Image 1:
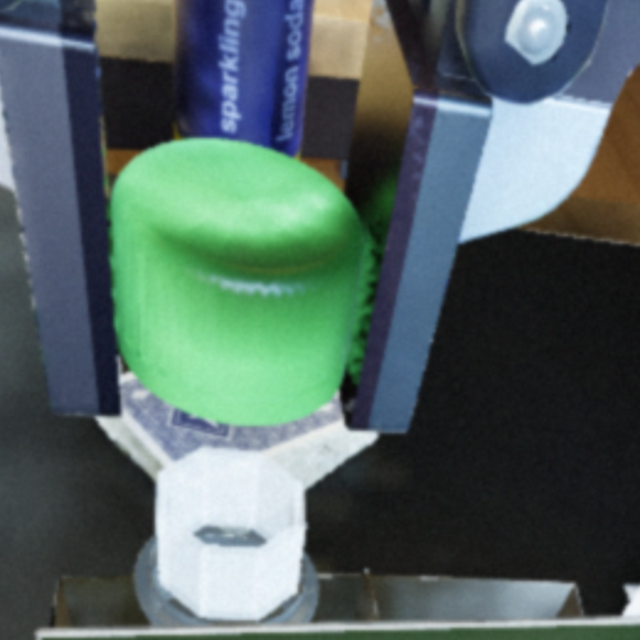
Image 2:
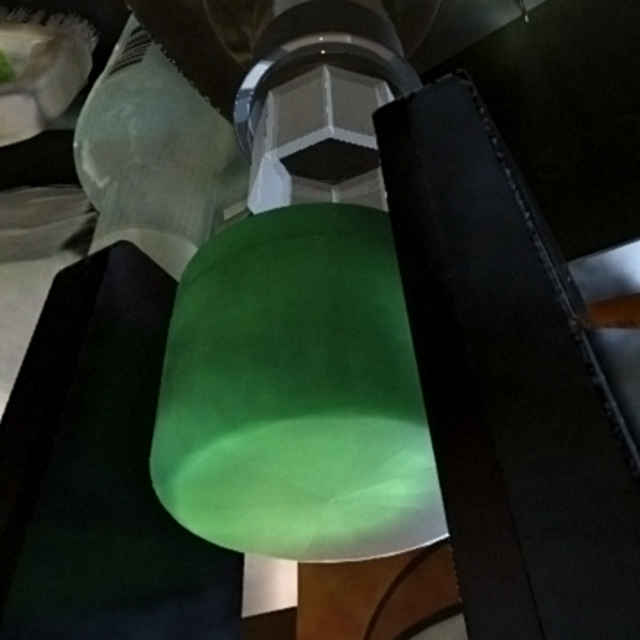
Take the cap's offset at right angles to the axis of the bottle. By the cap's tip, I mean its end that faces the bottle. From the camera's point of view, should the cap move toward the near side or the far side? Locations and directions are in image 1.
Toward the near side.
